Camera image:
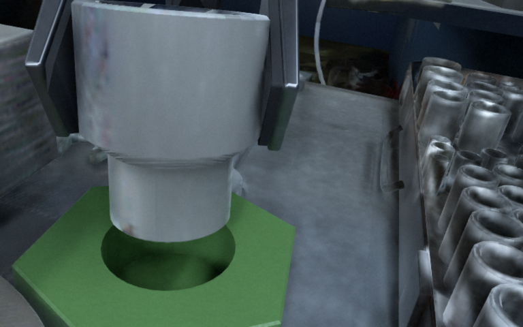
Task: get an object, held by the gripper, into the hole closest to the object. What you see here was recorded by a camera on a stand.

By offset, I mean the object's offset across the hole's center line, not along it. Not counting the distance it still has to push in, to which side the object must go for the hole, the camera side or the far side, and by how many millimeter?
To the camera side, 4.7 mm.
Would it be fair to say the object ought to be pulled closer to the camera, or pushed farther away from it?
pulled
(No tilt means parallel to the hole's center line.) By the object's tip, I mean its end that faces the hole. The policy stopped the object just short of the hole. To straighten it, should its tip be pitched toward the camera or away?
Its tip should be pitched away from the camera.
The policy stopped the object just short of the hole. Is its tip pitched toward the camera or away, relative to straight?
Its tip is pitched toward the camera.
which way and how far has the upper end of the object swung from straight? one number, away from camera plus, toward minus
+8°
